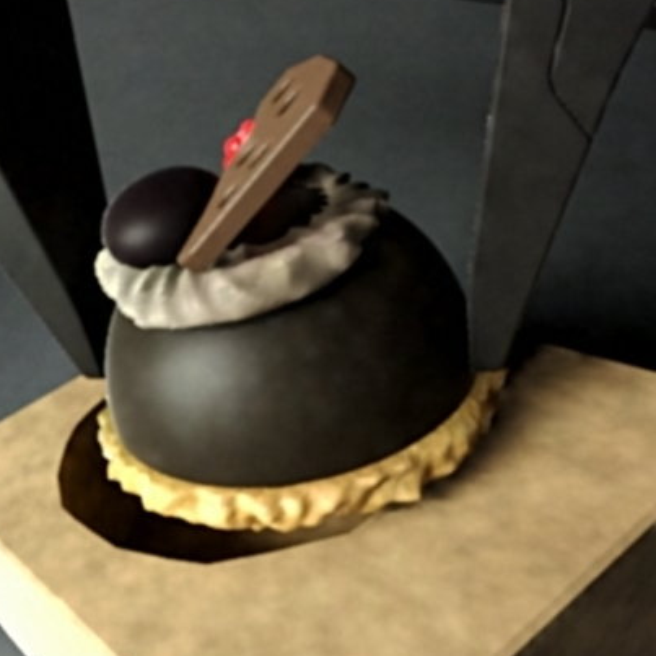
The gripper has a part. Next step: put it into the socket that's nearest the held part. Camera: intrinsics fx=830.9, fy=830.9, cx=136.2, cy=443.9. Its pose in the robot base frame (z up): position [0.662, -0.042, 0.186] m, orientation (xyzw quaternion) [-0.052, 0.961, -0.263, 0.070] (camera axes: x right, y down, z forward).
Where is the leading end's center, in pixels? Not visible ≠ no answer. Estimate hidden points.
[293, 408]
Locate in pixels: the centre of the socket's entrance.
[241, 428]
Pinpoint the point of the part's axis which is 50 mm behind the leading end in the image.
[234, 103]
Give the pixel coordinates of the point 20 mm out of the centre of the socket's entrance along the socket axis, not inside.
[217, 326]
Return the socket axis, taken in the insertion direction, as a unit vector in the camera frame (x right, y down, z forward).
[0.26, 0.80, 0.54]
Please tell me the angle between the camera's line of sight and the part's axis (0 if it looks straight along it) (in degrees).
56°
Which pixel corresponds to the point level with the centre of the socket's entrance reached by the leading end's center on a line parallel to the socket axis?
[296, 421]
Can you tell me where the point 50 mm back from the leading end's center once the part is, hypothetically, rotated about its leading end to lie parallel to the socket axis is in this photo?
[235, 102]
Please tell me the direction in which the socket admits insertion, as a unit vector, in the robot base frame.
[-0.22, 0.38, -0.90]
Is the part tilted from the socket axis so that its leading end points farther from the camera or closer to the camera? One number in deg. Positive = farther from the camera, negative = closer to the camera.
1
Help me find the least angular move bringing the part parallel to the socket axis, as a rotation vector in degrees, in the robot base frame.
[1, 0, 0]
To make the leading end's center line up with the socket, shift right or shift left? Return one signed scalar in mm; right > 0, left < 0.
-9.2
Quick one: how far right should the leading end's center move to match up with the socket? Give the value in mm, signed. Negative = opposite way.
-9.2
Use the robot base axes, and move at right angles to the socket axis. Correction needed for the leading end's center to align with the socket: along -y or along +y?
+y
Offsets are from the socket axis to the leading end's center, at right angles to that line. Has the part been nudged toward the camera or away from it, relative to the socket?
Toward it
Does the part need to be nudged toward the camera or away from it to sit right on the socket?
Away from it
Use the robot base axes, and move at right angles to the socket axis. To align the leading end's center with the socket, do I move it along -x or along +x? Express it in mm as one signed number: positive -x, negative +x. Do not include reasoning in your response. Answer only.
-9.1
